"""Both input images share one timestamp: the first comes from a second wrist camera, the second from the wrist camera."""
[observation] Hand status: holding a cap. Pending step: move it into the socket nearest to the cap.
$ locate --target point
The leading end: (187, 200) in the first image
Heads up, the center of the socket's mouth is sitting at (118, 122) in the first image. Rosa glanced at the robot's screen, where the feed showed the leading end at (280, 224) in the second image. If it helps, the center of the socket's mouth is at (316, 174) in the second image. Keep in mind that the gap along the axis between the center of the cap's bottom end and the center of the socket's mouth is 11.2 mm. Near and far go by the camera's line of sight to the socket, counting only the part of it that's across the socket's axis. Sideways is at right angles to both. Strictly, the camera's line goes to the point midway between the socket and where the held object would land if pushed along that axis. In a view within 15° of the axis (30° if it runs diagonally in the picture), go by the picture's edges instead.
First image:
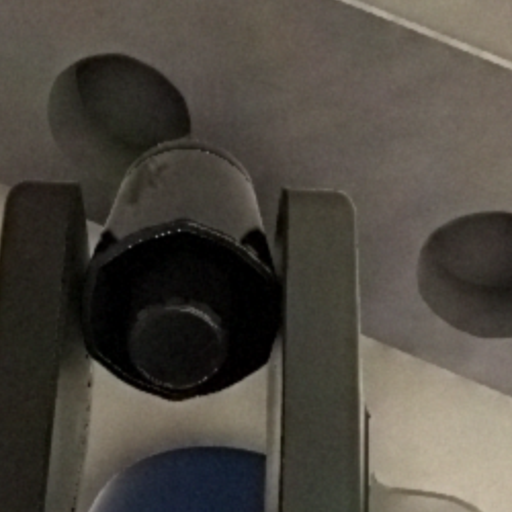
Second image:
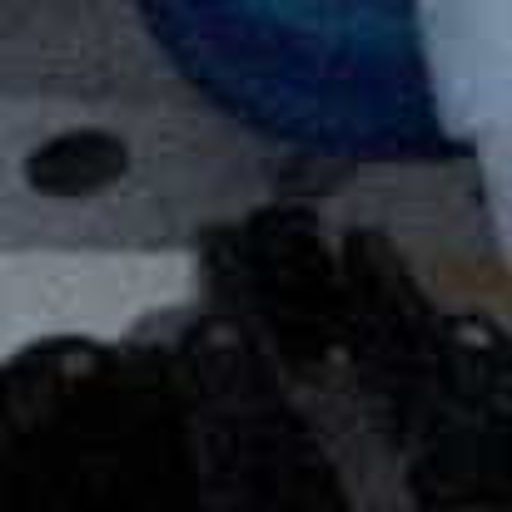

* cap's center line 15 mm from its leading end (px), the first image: (182, 270)
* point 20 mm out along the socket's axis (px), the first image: (61, 213)
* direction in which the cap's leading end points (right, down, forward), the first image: [0.01, -0.33, 0.94]
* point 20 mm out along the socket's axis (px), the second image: (354, 260)
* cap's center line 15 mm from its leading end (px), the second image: (288, 300)
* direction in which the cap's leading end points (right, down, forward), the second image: [-0.04, -0.81, 0.59]
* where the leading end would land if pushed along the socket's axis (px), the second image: (262, 177)
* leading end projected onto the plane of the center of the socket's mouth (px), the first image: (210, 149)
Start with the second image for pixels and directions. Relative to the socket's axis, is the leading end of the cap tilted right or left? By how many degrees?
13° right
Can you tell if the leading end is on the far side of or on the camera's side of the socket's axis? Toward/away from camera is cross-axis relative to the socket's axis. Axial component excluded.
camera's side
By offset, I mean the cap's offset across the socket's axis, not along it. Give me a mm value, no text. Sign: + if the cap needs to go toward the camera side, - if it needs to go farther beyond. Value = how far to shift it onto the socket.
-6.0
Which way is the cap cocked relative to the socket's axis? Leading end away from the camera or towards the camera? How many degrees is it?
2° towards
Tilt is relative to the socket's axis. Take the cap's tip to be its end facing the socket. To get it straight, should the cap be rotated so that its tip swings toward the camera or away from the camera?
Away from the camera
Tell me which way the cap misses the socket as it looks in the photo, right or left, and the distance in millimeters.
Left, 9.7 millimeters
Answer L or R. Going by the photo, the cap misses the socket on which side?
L
